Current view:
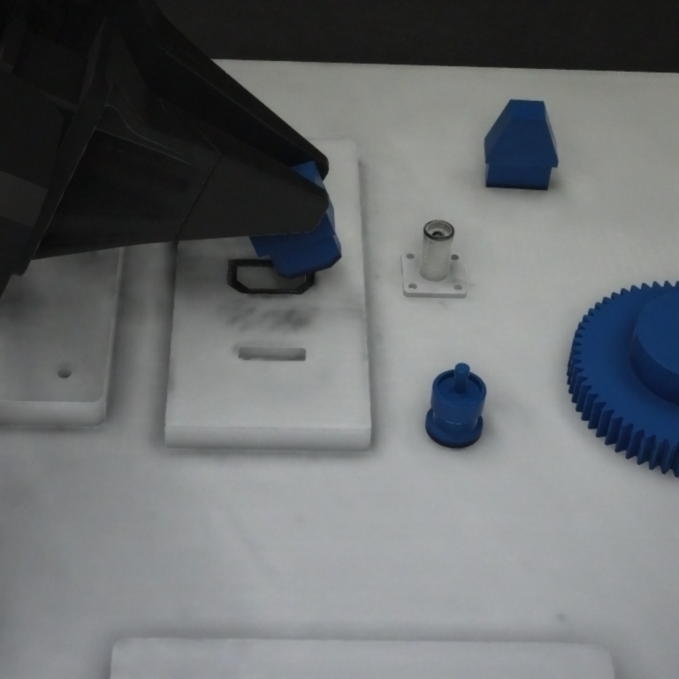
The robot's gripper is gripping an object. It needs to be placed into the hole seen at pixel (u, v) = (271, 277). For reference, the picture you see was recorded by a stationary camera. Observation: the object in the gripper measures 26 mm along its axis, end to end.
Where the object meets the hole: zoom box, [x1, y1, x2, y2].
[210, 150, 450, 390]
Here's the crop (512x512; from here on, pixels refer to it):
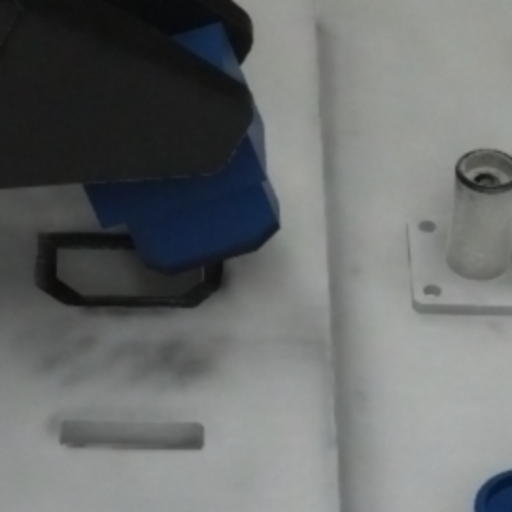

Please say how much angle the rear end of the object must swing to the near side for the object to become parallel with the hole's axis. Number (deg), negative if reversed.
5

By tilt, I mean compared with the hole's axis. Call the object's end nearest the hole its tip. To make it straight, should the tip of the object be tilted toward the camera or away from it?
The tip should be tilted 5° away from the camera.

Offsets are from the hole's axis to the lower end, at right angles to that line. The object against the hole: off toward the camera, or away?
toward the camera

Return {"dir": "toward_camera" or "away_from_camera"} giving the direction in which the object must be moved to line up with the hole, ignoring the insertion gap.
{"dir": "away_from_camera"}

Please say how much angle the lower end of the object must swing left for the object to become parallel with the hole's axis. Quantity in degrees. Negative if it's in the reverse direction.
22

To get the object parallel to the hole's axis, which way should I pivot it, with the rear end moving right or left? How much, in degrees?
22° right

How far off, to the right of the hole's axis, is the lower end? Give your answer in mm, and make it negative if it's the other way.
10

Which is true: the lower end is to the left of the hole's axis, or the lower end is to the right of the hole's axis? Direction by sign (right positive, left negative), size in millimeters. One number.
10

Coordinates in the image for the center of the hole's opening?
(130, 271)

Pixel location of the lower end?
(212, 242)

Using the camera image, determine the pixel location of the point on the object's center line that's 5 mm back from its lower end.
(199, 211)

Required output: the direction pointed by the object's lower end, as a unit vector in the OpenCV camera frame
[0.32, 0.73, 0.60]

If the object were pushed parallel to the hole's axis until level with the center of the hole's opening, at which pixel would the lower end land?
(210, 290)

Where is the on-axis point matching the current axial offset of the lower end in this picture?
(131, 224)
